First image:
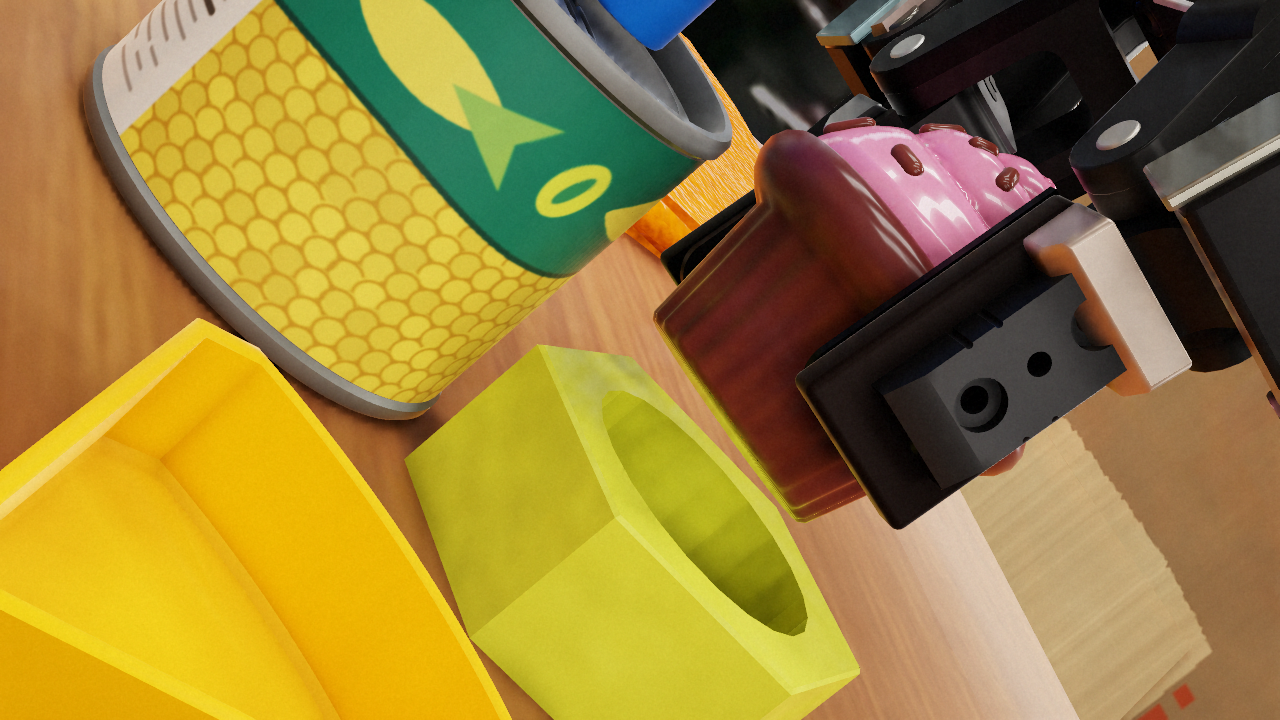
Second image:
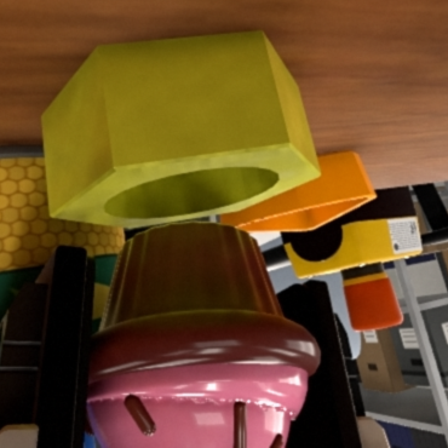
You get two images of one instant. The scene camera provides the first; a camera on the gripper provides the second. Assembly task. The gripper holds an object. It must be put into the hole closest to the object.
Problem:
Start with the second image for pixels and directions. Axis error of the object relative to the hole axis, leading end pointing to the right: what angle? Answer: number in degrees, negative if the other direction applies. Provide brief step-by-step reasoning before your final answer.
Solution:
Leading end at (189, 250)
30 mm back along its center line: (196, 388)
If it were straight, that would be at (212, 385)
The difference has a component of 15.7 px to the left
At about 4.74 px/mm, that's 15.7 / 4.74 = 3.3 mm
Its rear end leans asin(3.3 / 30) = 6° that way, so its leading end points to the right
Answer: +6

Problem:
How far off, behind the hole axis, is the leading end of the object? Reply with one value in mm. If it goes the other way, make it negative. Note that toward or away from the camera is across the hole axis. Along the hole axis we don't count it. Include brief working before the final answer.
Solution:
The second image: leading end at (189, 250), hole at (193, 196)
The first image: leading end at (724, 420), hole at (706, 510)
Let g be the gap along the axis, d the offset away from the second image's camera, and s the offset to the right in the second image
s ≈ -2.9 mm
In the second image it looks 12.6 mm out along the axis: 0.97 g + 0.23 d = 12.6
In the first image it looks -7.4 mm across the axis (down is positive): -0.57 d + 0.82 s = -7.4
Solving: g = 10.9 mm, d = 8.8 mm
Answer: +8.8

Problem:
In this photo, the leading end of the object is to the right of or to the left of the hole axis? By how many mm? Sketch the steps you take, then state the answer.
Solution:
Leading end at (189, 250), hole at (193, 196)
Gap along the axis ≈ 10.9 mm
Pushed straight in, it lands at (182, 206)
Its miss has a component of 12.4 px to the left
Scale that way ≈ 4.22 px/mm
Offset = 12.4 / 4.22 = 2.9 mm
Answer: 2.9 mm left

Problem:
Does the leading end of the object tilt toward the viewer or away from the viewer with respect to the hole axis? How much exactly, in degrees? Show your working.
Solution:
If it were straight, the object would be seen about 83° from end-on
It's seen about 67° from end-on
Its rear end leans 83 - 67 = 16° toward the viewer, so its leading end points away from the viewer
Answer: 16° away
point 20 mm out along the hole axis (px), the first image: (822, 415)
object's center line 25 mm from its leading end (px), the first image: (883, 307)
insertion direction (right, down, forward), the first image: [-0.74, 0.63, 0.25]
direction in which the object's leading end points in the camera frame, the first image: [-0.82, 0.58, -0.03]
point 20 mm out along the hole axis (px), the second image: (208, 284)
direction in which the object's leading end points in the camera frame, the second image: [-0.08, -0.83, 0.55]
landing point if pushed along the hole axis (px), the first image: (660, 473)
